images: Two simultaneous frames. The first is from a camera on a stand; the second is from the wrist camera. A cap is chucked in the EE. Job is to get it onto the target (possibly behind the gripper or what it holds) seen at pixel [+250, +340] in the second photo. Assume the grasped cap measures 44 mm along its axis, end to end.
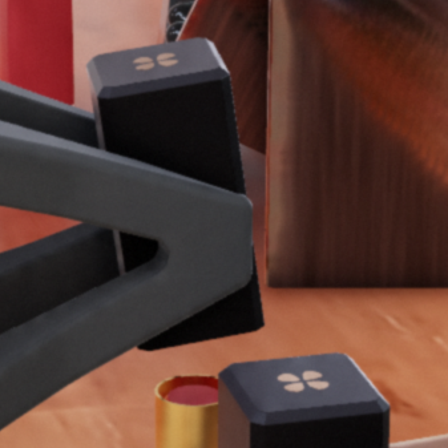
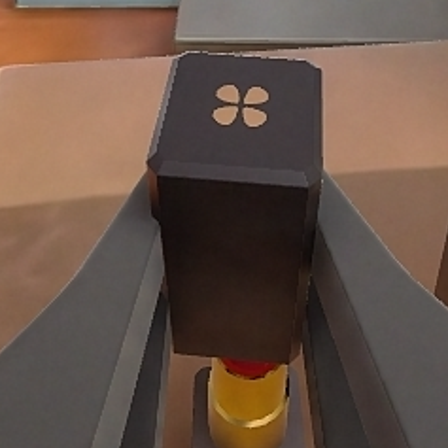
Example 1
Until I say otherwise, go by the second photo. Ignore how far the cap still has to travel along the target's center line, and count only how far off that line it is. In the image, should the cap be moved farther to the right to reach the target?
Yes

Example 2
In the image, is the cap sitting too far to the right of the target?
No

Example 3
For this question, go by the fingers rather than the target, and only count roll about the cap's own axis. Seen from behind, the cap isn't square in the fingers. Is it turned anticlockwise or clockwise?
clockwise

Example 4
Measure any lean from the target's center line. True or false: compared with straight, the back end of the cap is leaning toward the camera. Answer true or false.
true

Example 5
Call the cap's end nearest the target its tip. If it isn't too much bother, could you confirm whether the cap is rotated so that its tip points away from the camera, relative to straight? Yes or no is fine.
Yes

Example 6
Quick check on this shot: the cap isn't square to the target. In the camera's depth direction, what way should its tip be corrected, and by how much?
Toward the camera, 8.2°
